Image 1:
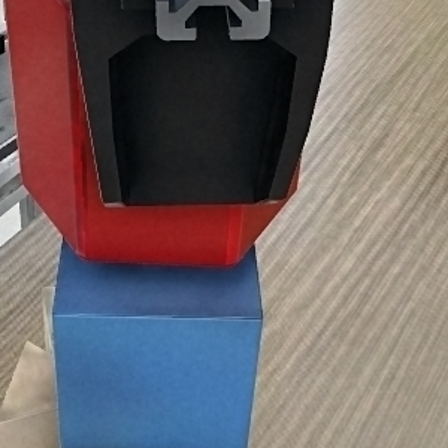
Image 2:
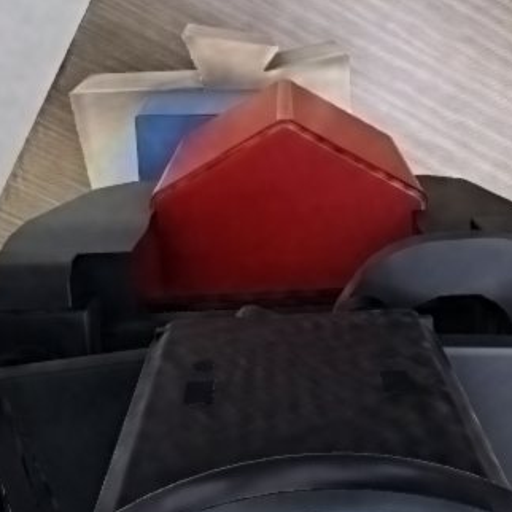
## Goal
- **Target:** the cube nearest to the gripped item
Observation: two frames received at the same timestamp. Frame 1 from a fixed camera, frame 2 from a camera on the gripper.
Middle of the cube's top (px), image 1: x=159, y=254
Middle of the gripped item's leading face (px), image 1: x=159, y=187
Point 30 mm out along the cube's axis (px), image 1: x=165, y=77
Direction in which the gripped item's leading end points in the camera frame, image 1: [-0.06, 0.73, 0.68]
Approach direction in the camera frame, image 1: [-0.06, 0.77, 0.64]
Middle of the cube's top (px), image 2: x=218, y=192
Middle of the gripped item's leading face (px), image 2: x=286, y=195
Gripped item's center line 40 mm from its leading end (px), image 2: x=288, y=270
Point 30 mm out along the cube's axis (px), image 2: x=216, y=243
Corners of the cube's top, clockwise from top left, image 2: x=132, y=114, x=296, y=111, x=297, y=264, x=144, y=270
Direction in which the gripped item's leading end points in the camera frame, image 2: [-0.07, -0.30, 0.95]
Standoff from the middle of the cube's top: 0.4 cm
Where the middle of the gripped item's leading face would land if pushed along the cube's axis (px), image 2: x=285, y=190
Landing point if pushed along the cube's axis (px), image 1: x=159, y=207
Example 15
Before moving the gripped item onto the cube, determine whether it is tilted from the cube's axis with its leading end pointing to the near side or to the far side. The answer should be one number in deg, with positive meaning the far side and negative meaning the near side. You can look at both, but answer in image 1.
3
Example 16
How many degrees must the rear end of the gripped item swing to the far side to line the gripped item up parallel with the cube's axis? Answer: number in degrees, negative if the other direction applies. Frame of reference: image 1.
3
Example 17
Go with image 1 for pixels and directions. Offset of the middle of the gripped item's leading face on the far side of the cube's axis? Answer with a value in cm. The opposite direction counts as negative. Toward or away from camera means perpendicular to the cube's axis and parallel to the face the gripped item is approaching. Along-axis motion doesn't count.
1.3
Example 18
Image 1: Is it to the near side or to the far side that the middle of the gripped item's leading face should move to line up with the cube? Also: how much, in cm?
Near side, 1.3 cm
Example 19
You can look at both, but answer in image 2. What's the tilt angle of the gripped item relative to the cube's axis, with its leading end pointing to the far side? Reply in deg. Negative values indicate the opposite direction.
1
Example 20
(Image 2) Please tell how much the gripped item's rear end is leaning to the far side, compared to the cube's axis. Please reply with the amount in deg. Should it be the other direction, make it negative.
-1
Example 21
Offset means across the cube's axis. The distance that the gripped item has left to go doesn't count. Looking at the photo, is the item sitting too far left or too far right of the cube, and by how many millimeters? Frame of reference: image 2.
Too far right, 13 mm
